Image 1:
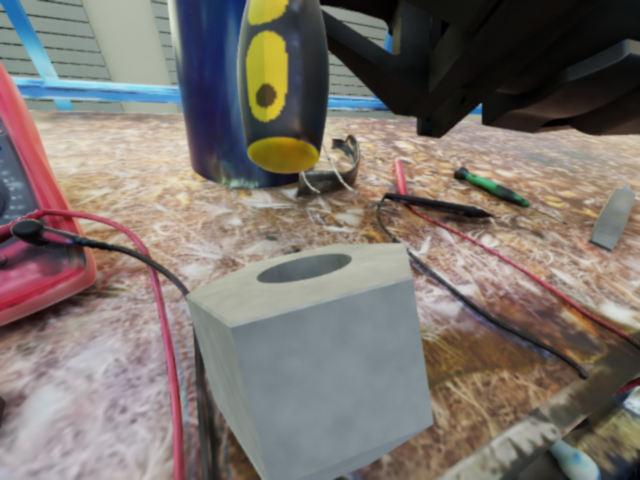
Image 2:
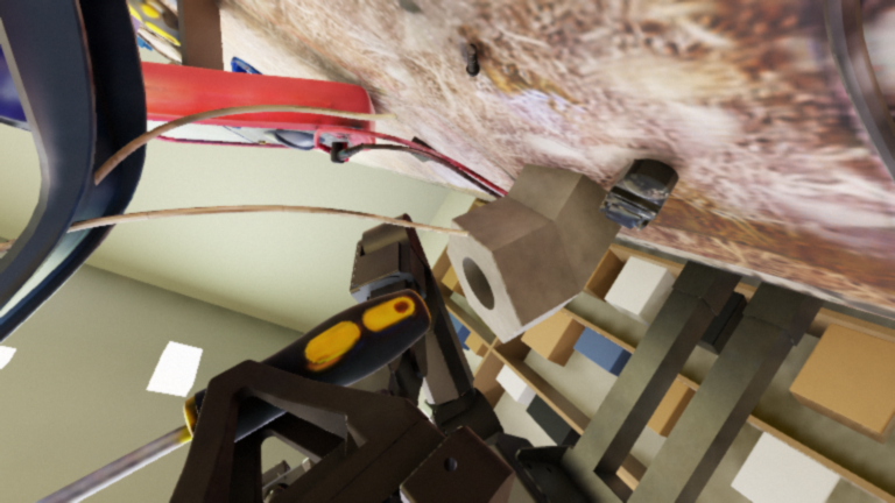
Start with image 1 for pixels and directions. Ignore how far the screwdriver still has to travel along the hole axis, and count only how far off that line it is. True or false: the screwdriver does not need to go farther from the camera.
True
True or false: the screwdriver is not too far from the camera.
False
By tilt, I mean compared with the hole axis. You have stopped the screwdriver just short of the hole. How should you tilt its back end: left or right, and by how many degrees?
Left, 11°
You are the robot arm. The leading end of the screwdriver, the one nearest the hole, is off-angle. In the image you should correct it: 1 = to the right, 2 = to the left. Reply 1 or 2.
1
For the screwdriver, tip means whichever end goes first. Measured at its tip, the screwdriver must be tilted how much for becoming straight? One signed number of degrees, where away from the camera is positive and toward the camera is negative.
+13°
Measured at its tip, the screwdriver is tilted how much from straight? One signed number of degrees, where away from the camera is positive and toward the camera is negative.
-13°
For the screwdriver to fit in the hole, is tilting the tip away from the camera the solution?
Yes
